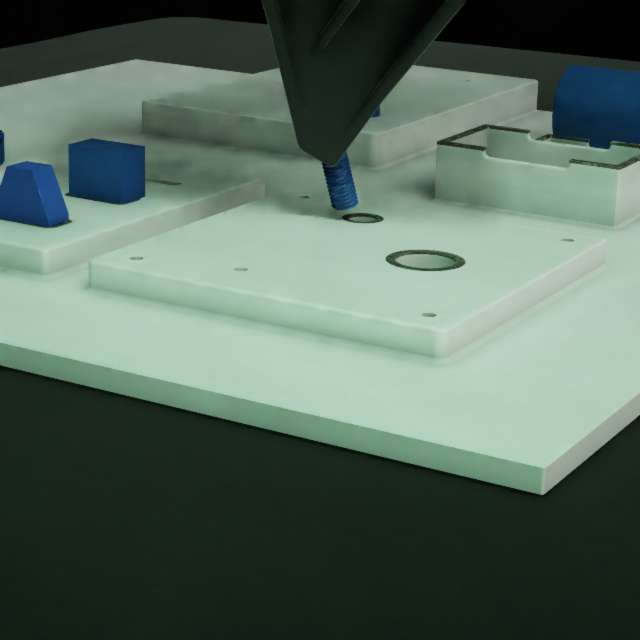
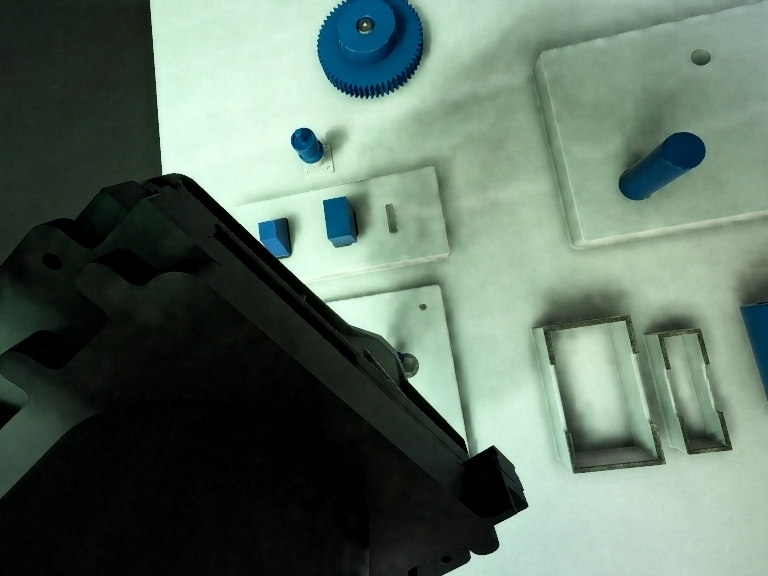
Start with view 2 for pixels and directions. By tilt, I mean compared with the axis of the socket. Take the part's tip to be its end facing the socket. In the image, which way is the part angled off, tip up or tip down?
Tip down

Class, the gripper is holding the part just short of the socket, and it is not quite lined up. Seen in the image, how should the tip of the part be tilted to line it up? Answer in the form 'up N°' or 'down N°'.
up 3°

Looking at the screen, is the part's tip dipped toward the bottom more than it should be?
Yes

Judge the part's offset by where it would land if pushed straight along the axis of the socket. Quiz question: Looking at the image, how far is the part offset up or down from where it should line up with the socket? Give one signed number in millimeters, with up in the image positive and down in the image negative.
+3.4 mm

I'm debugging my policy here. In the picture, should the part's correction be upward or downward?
Downward

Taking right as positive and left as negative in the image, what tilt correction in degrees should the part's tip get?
-19°

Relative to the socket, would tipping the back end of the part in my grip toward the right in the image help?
Yes

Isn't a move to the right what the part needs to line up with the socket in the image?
Yes
